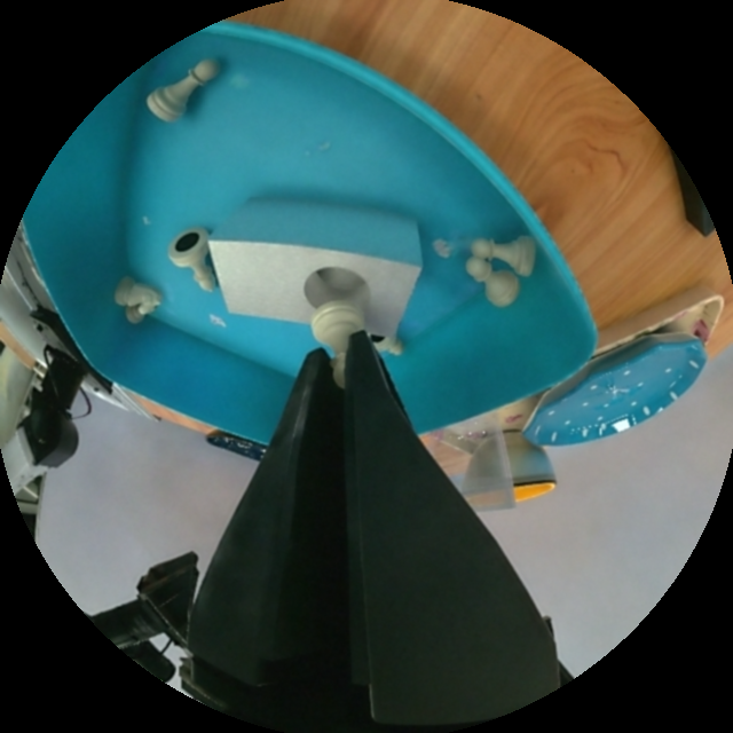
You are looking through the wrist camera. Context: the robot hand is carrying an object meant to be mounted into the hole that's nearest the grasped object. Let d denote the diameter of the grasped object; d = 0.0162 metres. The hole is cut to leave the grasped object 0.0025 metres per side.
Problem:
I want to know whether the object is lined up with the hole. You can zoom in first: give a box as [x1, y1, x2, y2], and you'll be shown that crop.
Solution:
[270, 250, 410, 390]
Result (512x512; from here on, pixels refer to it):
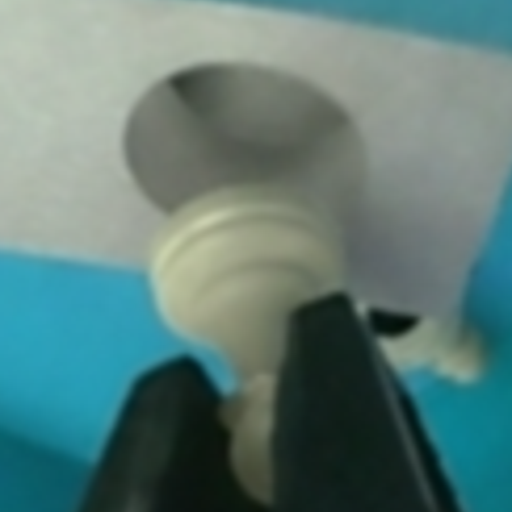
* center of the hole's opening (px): [243, 161]
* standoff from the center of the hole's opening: 6 mm

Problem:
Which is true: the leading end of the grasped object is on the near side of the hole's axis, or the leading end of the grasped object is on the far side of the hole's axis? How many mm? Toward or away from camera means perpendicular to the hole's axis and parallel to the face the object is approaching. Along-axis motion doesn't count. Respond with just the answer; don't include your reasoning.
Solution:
far side, 5 mm

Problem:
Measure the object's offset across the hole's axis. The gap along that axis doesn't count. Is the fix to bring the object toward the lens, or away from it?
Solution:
Toward the lens, 5 mm.
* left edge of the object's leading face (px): [149, 251]
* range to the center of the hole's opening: 8.2 cm
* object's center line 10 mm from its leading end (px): [263, 341]

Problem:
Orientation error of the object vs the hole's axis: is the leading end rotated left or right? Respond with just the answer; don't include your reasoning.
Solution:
left

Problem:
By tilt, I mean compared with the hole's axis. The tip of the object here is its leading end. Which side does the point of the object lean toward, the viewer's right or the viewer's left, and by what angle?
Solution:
The viewer's left, 18°
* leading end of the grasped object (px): [243, 249]
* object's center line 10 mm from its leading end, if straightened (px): [224, 341]
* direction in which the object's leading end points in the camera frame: [-0.22, -0.84, 0.50]
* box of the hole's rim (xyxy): [123, 61, 368, 244]
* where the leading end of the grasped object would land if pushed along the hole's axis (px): [253, 204]
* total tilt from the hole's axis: 18 degrees
